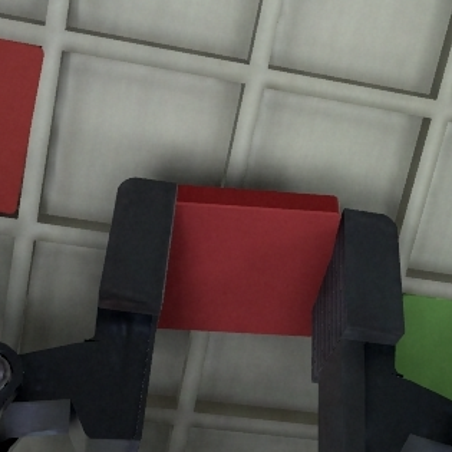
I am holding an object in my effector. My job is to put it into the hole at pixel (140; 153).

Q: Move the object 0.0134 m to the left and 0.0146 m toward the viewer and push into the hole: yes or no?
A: No. Swing the object's tail end 6° to the right and 20° toward the viewer, pivoting on its leading end. Turn it 7° clockwise, as seen from its tail end. Then make that move, and slide it straight in.
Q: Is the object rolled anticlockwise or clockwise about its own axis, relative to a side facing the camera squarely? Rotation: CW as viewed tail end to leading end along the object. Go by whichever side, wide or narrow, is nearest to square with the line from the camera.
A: clockwise
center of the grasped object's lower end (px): (239, 255)
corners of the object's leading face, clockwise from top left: (153, 182), (339, 195), (313, 318), (149, 309)
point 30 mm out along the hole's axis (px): (132, 235)
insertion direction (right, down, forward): [-0.13, -0.29, 0.95]
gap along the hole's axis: 0.0070 m
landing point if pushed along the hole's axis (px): (235, 236)
